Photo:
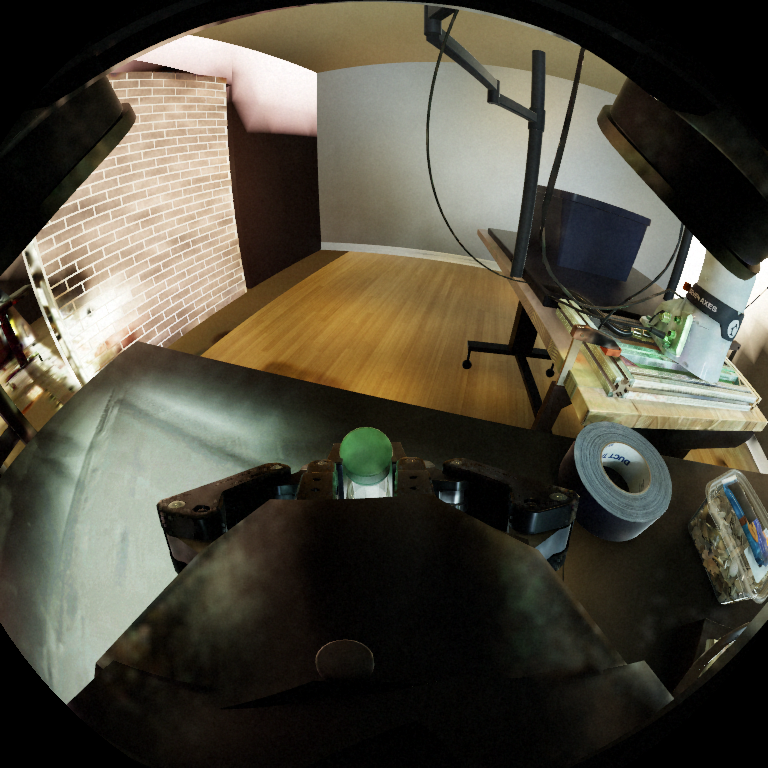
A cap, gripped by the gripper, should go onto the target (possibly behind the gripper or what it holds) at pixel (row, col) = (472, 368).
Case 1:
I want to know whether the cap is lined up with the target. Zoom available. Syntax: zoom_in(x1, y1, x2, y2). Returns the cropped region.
zoom_in(320, 390, 430, 500)
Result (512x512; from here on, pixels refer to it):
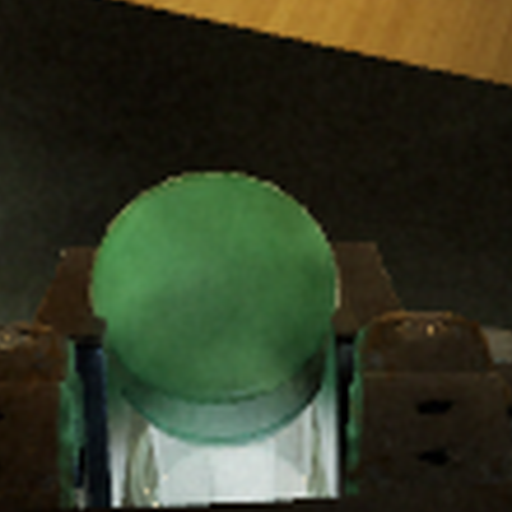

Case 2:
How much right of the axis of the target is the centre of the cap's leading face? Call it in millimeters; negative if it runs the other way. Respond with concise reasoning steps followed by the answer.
Lower end at (220, 344), target at (223, 382)
Gap along the axis ≈ 5.5 mm
Pushed straight on, it lands at (222, 371)
Its miss has a component of 1.0 px left
Scale that way ≈ 8.56 px/mm
Offset = 1.0 / 8.56 = 0.1 mm
Answer: -0.1

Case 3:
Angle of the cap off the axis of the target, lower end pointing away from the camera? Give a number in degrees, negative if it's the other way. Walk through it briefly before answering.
If it were straight, the cap would be seen about 36° from end-on
It's seen about 16° from end-on
Its top leans 36 - 16 = 20° closer to the camera, so its lower end points farther from the camera
Answer: 20

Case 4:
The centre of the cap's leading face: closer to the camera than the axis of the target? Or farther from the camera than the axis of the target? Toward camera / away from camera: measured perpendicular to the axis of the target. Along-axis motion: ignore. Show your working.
Lower end at (220, 344), target at (223, 382)
Gap along the axis ≈ 5.5 mm
Pushed straight on, it lands at (222, 371)
Its miss has a component of 11.1 px farther from the camera
Scale that way ≈ 6.98 px/mm
Offset = 11.1 / 6.98 = 1.6 mm
Answer: farther
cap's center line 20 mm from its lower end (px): (215, 290)
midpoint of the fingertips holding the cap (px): (221, 327)
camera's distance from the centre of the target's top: 17.1 cm
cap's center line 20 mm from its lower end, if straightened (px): (214, 233)
